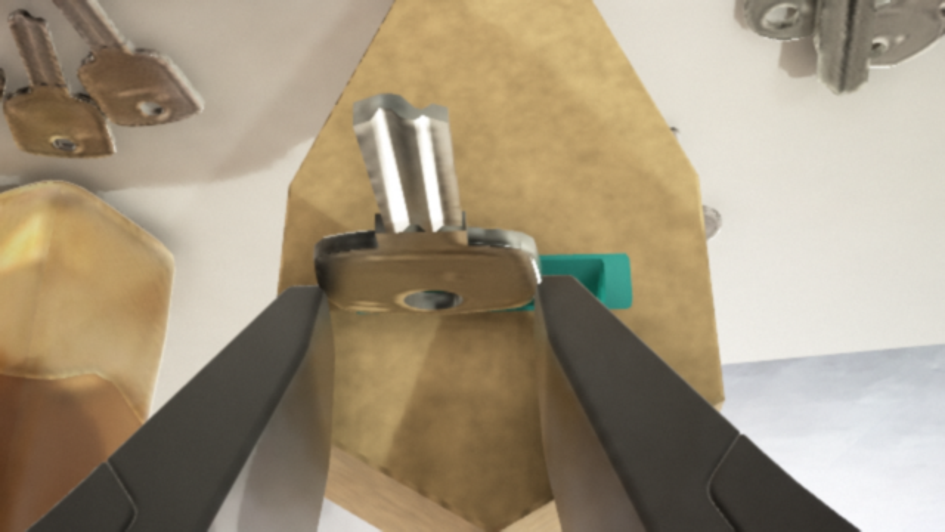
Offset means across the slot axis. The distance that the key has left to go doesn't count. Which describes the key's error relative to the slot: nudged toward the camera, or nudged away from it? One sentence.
It's nudged toward the camera.
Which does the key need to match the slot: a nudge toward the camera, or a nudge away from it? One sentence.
It needs a nudge away from the camera.
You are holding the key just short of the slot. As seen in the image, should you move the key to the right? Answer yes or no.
Yes
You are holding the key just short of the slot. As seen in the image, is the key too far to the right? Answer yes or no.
No
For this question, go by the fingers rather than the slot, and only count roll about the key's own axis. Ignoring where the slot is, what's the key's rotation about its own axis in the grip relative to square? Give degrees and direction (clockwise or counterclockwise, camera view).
2° clockwise
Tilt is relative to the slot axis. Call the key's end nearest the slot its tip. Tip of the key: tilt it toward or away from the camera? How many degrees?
Toward, 9°
